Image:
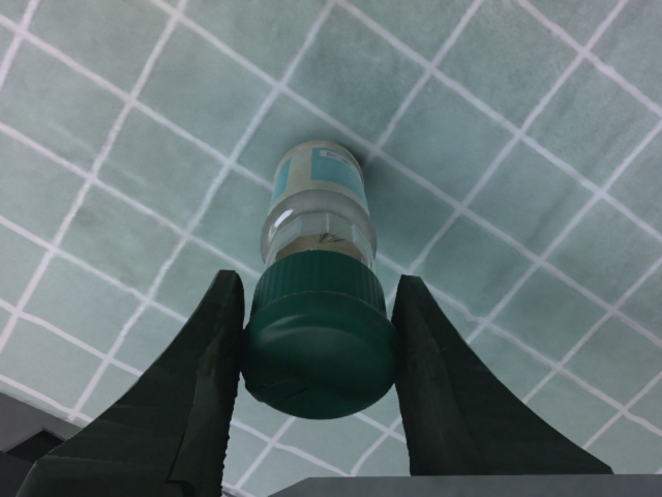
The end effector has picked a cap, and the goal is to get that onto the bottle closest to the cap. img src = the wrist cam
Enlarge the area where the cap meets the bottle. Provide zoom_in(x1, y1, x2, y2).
zoom_in(180, 160, 420, 400)
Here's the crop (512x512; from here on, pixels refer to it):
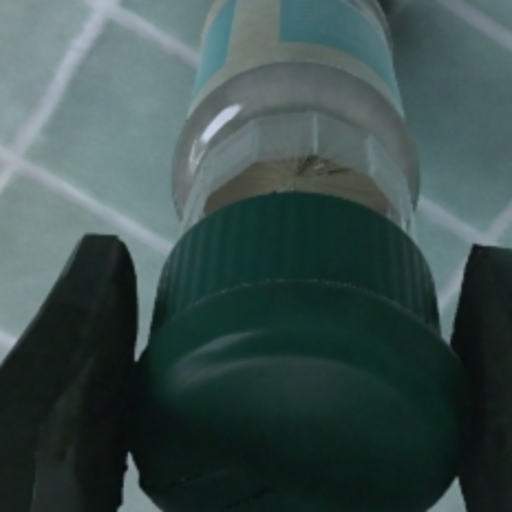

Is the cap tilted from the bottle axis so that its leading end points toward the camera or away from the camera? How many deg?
13° toward

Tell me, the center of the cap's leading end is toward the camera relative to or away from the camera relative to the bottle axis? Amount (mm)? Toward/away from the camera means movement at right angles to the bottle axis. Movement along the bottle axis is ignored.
0 mm
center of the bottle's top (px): (298, 258)
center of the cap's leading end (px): (296, 302)
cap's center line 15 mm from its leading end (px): (294, 392)
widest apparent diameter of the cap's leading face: 278 px
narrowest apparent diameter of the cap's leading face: 211 px
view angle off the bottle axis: 26°
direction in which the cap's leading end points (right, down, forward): [0.00, -0.58, 0.81]
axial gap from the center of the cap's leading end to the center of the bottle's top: 12 mm
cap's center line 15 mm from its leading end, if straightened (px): (296, 367)
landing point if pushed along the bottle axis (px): (296, 258)
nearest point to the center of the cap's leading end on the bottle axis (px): (298, 302)
